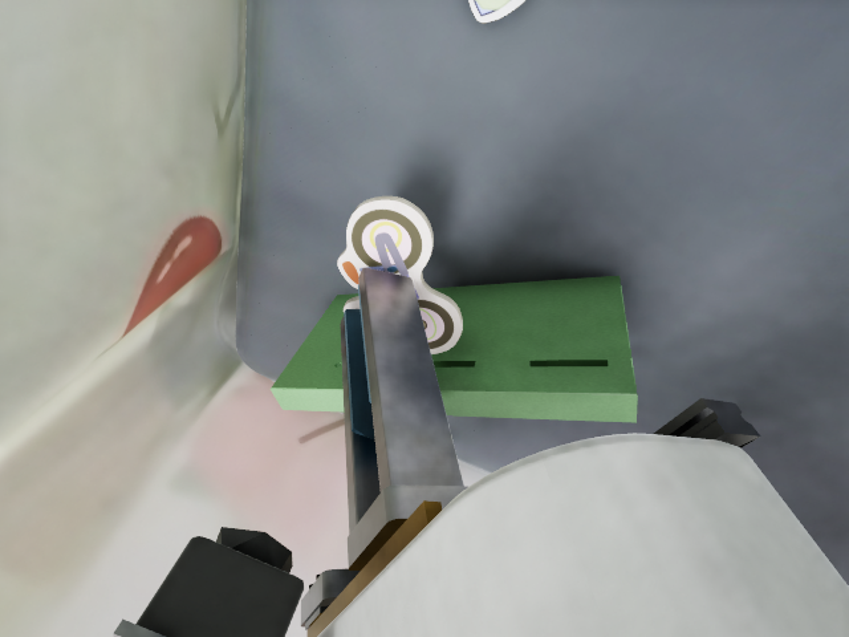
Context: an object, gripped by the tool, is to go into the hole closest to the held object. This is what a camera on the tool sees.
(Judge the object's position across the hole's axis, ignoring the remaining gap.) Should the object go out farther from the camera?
Yes
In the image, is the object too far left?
Yes
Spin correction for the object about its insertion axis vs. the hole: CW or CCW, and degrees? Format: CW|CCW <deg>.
CW 6
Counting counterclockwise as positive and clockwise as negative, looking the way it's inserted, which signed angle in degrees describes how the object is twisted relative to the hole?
6°
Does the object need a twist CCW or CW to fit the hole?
It needs a 6° twist CW.
